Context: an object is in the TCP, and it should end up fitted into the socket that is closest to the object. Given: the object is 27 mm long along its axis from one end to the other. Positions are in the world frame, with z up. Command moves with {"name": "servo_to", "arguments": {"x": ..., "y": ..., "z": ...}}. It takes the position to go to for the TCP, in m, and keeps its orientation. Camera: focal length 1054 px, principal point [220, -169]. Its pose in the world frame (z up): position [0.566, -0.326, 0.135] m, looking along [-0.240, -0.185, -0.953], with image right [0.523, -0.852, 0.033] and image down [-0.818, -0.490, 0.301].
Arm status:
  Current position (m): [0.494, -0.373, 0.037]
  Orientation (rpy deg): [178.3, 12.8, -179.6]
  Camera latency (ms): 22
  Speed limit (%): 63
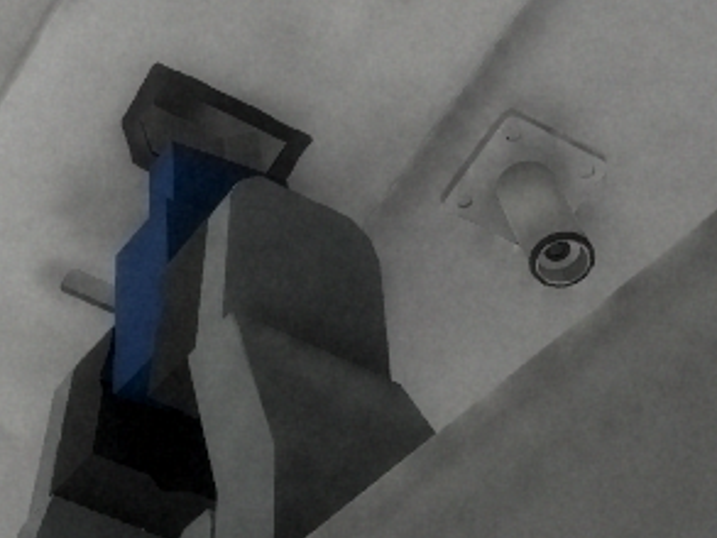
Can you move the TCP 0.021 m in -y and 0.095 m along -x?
{"name": "servo_to", "arguments": {"x": 0.399, "y": -0.394, "z": 0.037}}
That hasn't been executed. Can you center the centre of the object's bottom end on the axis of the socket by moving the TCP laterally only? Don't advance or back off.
{"name": "servo_to", "arguments": {"x": 0.496, "y": -0.371, "z": 0.037}}
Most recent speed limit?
63%
